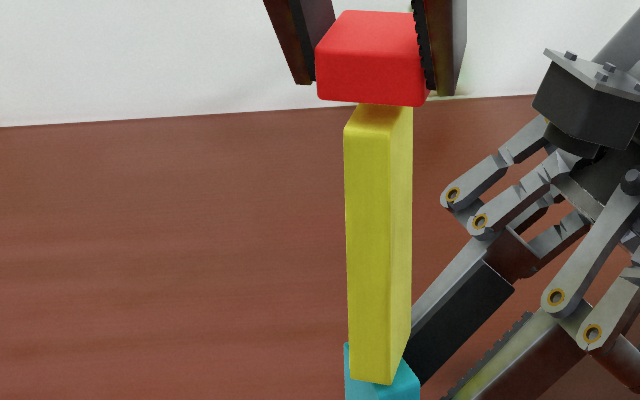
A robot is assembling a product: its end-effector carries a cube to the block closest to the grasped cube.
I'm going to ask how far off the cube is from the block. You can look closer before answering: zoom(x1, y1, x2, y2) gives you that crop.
zoom(260, 0, 480, 220)
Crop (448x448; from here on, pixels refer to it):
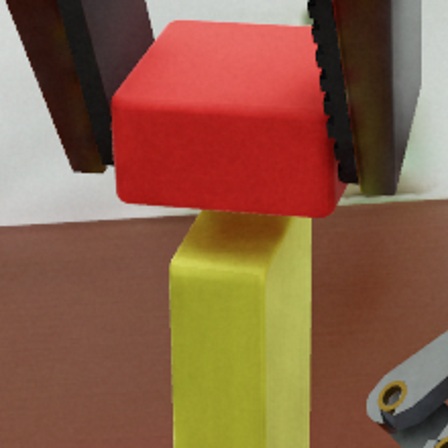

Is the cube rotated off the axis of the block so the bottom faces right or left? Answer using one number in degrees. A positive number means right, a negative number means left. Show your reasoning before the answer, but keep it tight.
Bottom at [249, 167]
10 mm back along its center line: [246, 98]
If it were straight, that would be at [247, 99]
The difference has a component of 1.4 px left
At about 7.51 px/mm, that's 1.4 / 7.51 = 0.2 mm
Its rear end leans asin(0.2 / 10) = 1° that way, so its bottom points right
So: 1

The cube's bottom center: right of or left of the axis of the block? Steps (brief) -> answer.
Bottom at [249, 167], block at [242, 219]
Gap along the axis ≈ 6.7 mm
Pushed straight on, it lands at [249, 211]
Its miss has a component of 7.5 px right
Scale that way ≈ 7.32 px/mm
Offset = 7.5 / 7.32 = 1.0 mm
So: right

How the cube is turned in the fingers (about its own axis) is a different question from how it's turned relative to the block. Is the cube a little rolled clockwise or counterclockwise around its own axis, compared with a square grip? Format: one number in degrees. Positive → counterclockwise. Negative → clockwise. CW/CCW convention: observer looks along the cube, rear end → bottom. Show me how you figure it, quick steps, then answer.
Across its bottom, its midline runs from [144, 159] to [356, 174]
Square in the fingers, that would run from [144, 159] to [356, 174]
So it's rolled about 0°
So: 0

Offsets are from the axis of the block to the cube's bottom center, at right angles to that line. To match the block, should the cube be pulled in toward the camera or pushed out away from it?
Pulled in

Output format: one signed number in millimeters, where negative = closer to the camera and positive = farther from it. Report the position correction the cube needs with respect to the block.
-2.3

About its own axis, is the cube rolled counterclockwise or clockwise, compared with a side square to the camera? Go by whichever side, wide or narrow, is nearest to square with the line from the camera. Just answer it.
clockwise
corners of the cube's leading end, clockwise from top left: [173, 116], [379, 129], [332, 223], [112, 206]
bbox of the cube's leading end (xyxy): [112, 116, 379, 223]
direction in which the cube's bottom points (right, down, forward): [0.06, 0.86, 0.51]
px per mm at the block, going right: 7.3
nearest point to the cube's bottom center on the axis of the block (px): [241, 174]
